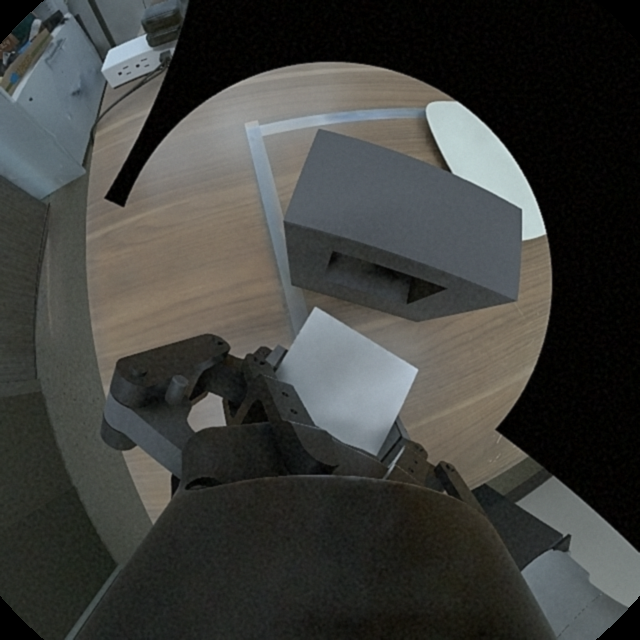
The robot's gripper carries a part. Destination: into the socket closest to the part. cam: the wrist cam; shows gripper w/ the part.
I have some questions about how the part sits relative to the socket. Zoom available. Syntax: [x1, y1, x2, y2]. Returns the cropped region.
[240, 230, 490, 480]
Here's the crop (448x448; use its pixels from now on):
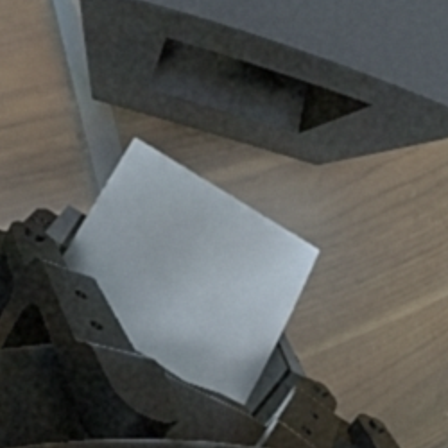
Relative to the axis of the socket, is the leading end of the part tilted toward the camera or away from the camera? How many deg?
14.3 deg away
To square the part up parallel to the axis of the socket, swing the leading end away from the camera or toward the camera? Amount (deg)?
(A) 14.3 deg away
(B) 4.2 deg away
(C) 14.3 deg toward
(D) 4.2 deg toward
C
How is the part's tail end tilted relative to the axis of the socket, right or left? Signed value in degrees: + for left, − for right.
12.3
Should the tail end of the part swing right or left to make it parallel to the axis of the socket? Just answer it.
right
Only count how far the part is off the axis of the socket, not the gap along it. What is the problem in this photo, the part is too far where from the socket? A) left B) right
A
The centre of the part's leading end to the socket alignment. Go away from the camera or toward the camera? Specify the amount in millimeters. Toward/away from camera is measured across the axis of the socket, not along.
Unclear from this view: somewhere between 7.0 mm toward and 3.0 mm away. A closer look or another angle would help.
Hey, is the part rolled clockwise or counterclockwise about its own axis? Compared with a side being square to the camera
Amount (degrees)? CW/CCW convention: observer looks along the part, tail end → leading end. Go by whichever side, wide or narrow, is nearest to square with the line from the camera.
10.6 deg clockwise
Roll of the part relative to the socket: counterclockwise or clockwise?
clockwise
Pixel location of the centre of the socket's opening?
[245, 94]
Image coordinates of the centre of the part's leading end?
[199, 212]
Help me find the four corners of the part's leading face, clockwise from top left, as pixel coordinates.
[135, 136], [320, 249], [242, 263], [107, 182]
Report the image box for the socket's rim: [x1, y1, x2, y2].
[147, 37, 373, 134]
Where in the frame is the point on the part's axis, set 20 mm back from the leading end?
[172, 262]
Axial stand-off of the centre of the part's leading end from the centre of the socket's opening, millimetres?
43.8 mm
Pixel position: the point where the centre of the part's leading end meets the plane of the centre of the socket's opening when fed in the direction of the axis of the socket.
[230, 93]
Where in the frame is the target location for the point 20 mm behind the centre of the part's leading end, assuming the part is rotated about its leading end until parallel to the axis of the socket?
[184, 267]
